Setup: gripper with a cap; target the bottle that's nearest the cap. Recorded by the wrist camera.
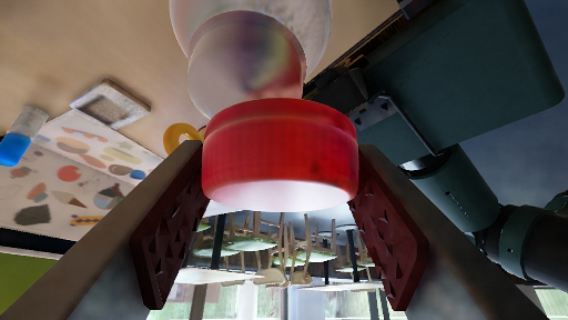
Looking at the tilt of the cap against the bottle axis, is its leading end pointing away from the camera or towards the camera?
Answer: Towards

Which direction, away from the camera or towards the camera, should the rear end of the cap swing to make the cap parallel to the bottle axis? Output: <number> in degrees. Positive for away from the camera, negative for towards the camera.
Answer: -9

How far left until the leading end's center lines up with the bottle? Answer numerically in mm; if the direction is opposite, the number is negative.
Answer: 11.2

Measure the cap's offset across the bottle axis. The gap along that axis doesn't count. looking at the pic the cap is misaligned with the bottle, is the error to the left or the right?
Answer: to the right
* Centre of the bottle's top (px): (245, 97)
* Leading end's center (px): (280, 140)
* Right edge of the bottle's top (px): (302, 102)
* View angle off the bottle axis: 46°
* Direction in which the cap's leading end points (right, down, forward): [0.01, -0.93, 0.37]
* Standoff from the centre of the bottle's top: 16.5 mm
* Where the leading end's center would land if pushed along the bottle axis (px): (281, 97)
